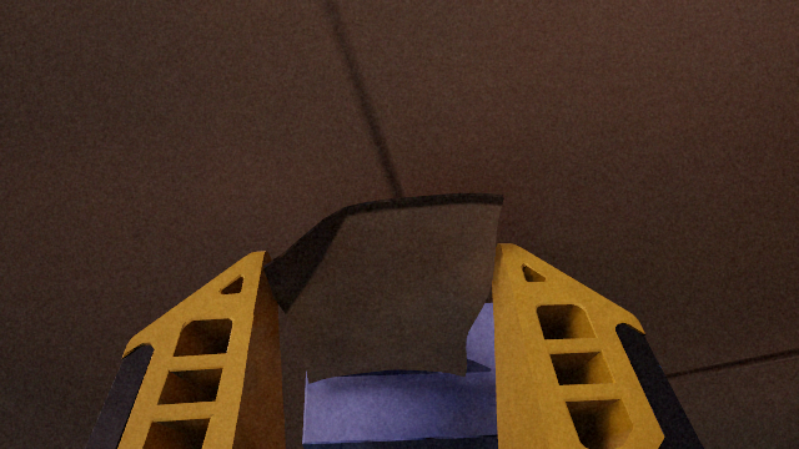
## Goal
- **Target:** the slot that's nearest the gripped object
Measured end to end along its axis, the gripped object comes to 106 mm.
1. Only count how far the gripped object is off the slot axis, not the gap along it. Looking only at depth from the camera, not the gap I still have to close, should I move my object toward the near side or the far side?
Toward the far side.
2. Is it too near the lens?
Yes
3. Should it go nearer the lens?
No
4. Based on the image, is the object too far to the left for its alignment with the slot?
Yes
